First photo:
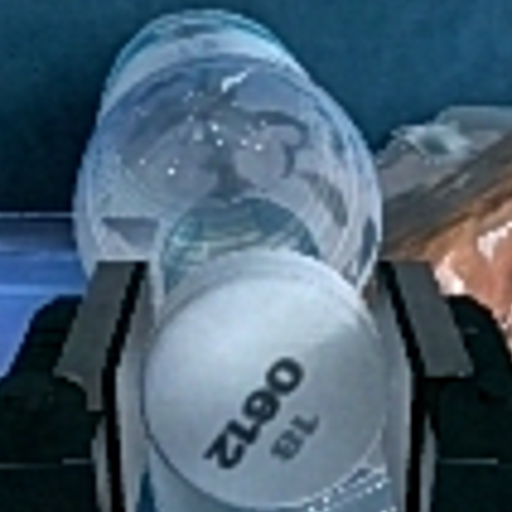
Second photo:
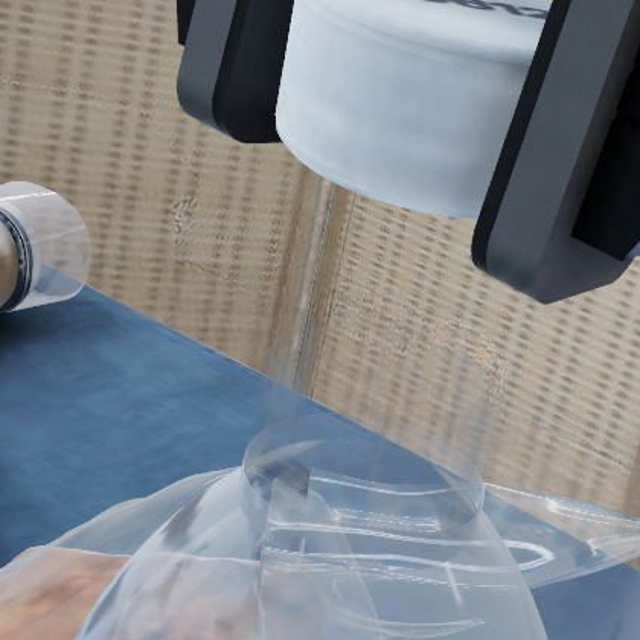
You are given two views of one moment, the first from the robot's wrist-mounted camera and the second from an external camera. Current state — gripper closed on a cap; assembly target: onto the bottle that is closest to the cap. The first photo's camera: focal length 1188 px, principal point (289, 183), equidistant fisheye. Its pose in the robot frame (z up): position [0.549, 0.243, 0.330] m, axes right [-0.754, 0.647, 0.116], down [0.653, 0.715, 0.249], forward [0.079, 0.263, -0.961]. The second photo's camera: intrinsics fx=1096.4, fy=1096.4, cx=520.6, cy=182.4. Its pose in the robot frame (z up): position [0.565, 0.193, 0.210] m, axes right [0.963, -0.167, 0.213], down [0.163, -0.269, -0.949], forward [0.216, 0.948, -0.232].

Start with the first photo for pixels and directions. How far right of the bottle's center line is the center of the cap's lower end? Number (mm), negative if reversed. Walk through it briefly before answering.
Leading end at (263, 358), bottle at (248, 300)
Gap along the axis ≈ 23.1 mm
Pushed straight on, it lands at (248, 298)
Its miss has a component of 1.3 px right
Scale that way ≈ 6.64 px/mm
Offset = 1.3 / 6.64 = 0.2 mm
Final answer: 0.2
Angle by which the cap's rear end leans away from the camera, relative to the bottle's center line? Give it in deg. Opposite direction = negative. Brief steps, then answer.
Leading end at (263, 358)
10 mm back along its center line: (264, 382)
If it were straight, that would be at (271, 389)
The difference has a component of 8.1 px toward the camera
At about 7.26 px/mm, that's 8.1 / 7.26 = 1.1 mm
Its rear end leans asin(1.1 / 10) = 6° that way, so its leading end points away from the camera
Final answer: -6
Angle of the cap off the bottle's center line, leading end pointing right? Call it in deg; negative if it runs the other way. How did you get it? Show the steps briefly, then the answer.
Leading end at (263, 358)
10 mm back along its center line: (264, 382)
If it were straight, that would be at (271, 389)
The difference has a component of 5.2 px left
At about 8.04 px/mm, that's 5.2 / 8.04 = 0.6 mm
Its rear end leans asin(0.6 / 10) = 3° that way, so its leading end points right
Final answer: 3
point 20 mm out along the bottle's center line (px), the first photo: (260, 351)
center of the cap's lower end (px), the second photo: (427, 156)
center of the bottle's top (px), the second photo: (387, 366)
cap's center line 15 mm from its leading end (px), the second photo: (460, 12)
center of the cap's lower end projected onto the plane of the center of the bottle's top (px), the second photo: (385, 366)
